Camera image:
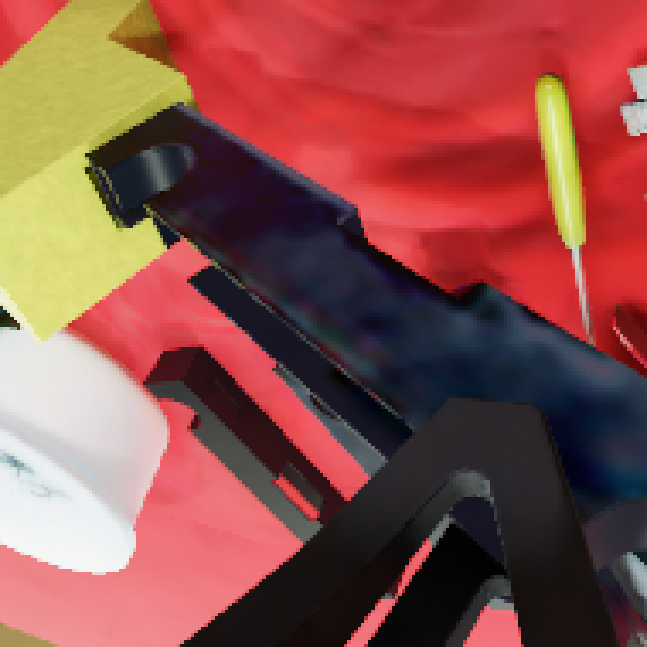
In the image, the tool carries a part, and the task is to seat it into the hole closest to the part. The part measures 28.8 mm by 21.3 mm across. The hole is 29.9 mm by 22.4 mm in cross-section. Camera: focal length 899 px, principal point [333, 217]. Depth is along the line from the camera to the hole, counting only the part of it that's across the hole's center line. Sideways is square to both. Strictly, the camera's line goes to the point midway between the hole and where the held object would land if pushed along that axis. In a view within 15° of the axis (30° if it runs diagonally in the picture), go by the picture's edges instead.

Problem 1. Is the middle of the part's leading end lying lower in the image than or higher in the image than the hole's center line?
Higher
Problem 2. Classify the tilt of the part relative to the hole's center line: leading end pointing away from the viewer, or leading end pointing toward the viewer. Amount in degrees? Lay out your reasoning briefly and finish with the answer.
Leading end at [148, 160]
50 mm back along its center line: [244, 231]
If it were straight, that would be at [259, 228]
The difference has a component of 10.6 px toward the viewer
At about 3.21 px/mm, that's 10.6 / 3.21 = 3.3 mm
Its rear end leans asin(3.3 / 50) = 4° that way, so its leading end points away from the viewer
Answer: 4° away
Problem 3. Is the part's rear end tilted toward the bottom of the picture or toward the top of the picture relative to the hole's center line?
Down
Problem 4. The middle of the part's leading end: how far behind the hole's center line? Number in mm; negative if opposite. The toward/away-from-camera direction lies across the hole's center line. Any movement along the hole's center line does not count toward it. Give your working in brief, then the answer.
Leading end at [148, 160], hole at [146, 169]
Gap along the axis ≈ 2.7 mm
Pushed straight in, it lands at [142, 157]
Its miss has a component of 9.8 px toward the viewer
Scale that way ≈ 3.09 px/mm
Offset = 9.8 / 3.09 = 3.2 mm
Answer: -3.2
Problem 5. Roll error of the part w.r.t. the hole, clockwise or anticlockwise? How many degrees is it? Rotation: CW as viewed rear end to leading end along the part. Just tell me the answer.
2° clockwise
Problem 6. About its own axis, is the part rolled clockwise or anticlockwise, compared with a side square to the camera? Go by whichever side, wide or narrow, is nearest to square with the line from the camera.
Clockwise
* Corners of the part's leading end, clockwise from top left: [84, 154], [179, 100], [206, 165], [117, 219]
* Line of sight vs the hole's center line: 36°
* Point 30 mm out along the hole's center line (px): [208, 207]
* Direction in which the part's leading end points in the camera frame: [-0.58, -0.37, 0.72]
